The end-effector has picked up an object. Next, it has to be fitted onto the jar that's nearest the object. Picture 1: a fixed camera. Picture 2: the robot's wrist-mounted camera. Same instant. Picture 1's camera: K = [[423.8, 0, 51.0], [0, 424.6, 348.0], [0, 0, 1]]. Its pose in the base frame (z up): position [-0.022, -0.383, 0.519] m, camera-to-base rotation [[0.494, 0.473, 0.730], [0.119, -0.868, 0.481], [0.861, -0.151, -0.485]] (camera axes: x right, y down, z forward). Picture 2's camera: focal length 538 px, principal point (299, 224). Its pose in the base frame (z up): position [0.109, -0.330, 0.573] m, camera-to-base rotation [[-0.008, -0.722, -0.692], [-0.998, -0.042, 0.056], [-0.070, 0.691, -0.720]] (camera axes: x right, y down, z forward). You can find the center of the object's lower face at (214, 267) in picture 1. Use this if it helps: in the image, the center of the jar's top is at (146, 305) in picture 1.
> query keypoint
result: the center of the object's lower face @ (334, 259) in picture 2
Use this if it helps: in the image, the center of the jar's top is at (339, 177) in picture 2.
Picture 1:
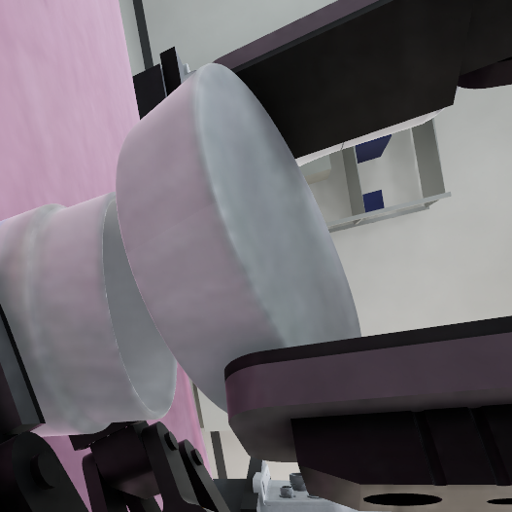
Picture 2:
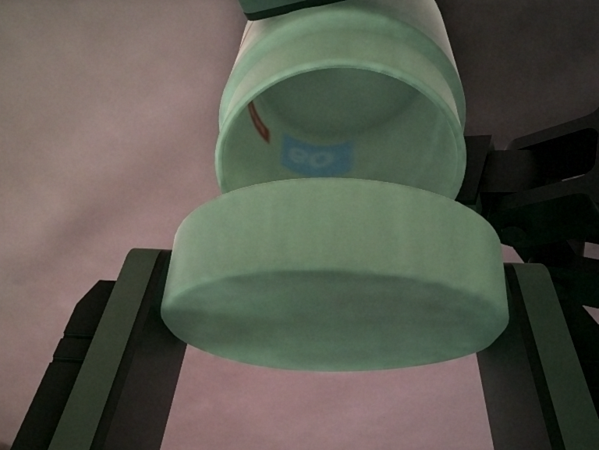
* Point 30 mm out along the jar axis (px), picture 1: (318, 269)
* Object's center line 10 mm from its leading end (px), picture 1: (272, 241)
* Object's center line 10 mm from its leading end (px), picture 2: (333, 315)
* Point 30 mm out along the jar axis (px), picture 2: (335, 308)
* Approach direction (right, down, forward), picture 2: [0.07, -0.69, 0.72]
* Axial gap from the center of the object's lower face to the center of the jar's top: 15 mm
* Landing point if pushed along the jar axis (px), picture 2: (336, 203)
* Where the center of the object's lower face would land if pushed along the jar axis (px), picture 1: (135, 285)
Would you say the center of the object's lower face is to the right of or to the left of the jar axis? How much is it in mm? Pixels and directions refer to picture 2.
0 mm
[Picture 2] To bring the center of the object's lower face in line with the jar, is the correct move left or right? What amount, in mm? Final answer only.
0 mm
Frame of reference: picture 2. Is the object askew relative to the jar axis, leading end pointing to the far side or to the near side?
Near side
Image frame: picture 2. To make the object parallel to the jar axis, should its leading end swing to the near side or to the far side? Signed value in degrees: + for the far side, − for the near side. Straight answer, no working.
19
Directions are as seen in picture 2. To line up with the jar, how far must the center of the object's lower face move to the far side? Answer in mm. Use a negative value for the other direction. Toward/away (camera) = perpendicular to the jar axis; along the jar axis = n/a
-6
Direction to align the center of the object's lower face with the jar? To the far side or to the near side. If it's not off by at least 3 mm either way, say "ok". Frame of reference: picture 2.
Near side
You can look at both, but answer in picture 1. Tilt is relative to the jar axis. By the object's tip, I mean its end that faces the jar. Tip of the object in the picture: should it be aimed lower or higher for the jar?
higher
